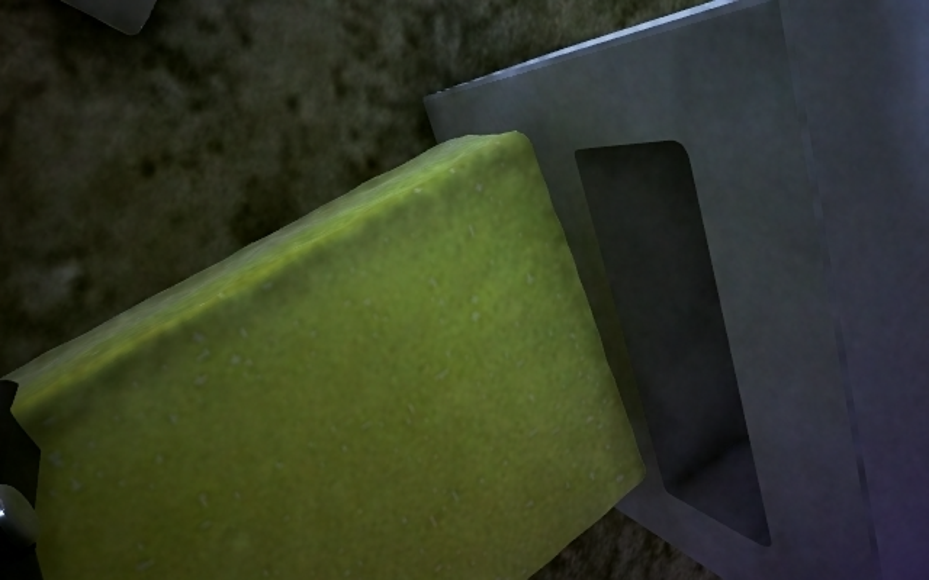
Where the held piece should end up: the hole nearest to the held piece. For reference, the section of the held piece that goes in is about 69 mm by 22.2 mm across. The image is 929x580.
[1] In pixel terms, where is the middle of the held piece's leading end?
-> (561, 307)

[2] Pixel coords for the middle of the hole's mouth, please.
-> (673, 349)

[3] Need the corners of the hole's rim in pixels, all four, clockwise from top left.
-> (572, 148), (685, 139), (776, 554), (665, 491)

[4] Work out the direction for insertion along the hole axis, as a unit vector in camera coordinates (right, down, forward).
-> [0.84, -0.40, 0.36]

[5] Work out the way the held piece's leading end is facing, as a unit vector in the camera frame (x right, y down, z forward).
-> [0.79, -0.51, 0.34]

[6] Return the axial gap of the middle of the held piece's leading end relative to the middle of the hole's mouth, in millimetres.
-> 12.9

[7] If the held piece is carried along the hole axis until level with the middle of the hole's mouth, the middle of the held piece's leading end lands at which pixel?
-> (616, 278)

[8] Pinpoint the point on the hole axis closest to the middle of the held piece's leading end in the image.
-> (617, 382)

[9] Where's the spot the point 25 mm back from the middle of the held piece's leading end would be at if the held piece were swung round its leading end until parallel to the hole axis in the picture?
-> (440, 369)

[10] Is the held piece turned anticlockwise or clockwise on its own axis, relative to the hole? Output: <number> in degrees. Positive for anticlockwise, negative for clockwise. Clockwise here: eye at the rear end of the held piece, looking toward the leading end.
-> -3

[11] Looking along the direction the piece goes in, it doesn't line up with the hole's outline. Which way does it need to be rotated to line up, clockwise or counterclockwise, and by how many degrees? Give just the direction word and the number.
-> counterclockwise 3

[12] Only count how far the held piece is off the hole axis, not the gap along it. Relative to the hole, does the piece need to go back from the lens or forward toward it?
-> Forward toward the lens, 4.0 mm.

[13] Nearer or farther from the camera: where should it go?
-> nearer

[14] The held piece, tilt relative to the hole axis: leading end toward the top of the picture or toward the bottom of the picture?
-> up
